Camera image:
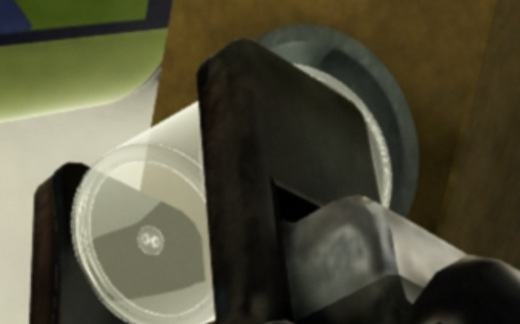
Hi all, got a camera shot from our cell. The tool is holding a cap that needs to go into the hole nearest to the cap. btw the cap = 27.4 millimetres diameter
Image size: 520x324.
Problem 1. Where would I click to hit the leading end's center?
[293, 168]
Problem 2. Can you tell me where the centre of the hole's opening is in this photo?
[307, 149]
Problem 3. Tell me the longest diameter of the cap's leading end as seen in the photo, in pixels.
215 px
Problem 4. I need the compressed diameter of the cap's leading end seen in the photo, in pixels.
184 px
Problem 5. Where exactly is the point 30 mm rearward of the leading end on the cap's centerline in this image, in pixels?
[164, 233]
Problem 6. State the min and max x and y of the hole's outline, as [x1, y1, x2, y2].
[221, 41, 403, 256]
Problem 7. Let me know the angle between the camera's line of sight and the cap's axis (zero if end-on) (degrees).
31°
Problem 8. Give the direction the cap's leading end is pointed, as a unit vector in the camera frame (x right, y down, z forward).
[0.46, -0.16, 0.87]
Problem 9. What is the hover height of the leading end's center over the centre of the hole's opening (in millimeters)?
4.7 mm
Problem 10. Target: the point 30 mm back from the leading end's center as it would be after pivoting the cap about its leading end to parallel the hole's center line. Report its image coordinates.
[138, 212]
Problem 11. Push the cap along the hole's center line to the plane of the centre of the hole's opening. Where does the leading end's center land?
[313, 163]
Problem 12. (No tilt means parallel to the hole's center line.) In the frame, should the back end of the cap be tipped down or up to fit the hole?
up
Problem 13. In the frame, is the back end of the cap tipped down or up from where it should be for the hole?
down
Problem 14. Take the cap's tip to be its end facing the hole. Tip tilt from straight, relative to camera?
5° away from the camera.
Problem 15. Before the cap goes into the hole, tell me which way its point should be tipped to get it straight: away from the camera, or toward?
Toward
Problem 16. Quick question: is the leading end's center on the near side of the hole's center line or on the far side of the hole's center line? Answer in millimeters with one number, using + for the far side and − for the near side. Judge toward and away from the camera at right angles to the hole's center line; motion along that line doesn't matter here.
-0.4
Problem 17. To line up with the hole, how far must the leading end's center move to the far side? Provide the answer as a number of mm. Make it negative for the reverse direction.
+0.4
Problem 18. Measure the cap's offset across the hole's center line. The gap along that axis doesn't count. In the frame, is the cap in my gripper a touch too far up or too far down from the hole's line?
down
